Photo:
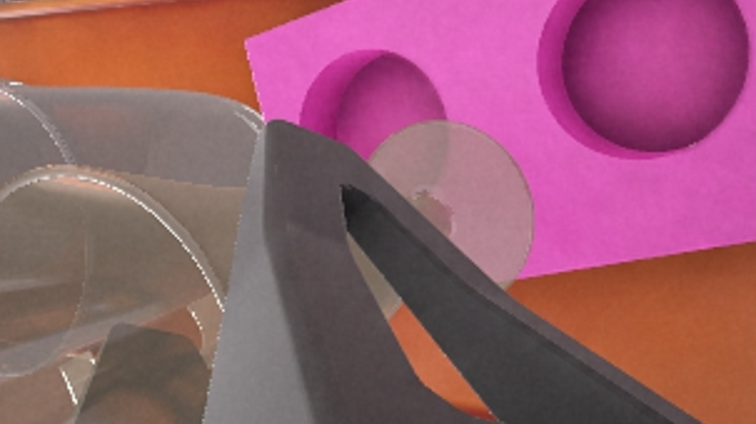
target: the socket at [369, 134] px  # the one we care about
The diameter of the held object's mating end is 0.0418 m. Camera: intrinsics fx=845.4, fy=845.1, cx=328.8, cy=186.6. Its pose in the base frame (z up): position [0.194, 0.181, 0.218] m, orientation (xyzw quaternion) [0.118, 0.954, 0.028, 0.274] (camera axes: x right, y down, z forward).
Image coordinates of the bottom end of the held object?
(442, 215)

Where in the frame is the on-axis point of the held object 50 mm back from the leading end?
(322, 259)

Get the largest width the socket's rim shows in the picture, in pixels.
170 px

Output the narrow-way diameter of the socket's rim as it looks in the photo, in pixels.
149 px

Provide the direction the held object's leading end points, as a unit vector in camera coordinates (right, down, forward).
[0.52, -0.12, 0.85]

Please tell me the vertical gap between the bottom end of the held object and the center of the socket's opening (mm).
18.9 mm

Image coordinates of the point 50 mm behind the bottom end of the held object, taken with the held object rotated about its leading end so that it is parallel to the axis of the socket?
(323, 258)

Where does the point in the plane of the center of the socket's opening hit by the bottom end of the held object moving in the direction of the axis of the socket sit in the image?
(474, 203)

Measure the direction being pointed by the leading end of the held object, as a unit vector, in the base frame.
[0.00, 0.00, -1.00]

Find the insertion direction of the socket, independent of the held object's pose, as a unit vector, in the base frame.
[0.00, 0.00, -1.00]

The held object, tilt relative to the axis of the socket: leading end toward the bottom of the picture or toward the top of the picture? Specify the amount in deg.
0 deg

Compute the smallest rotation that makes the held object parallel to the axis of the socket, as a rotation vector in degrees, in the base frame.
[0, 0, 0]

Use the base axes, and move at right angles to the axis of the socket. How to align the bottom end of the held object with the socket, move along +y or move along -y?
-y

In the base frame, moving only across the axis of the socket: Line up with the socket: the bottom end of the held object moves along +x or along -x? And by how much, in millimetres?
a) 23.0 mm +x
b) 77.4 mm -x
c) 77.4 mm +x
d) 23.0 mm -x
a

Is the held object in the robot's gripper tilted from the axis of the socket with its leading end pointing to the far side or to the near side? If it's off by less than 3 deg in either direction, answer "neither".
neither

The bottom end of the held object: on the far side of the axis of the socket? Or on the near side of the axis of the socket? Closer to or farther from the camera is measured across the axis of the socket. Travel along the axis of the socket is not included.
Near side

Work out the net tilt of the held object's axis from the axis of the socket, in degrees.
0 deg
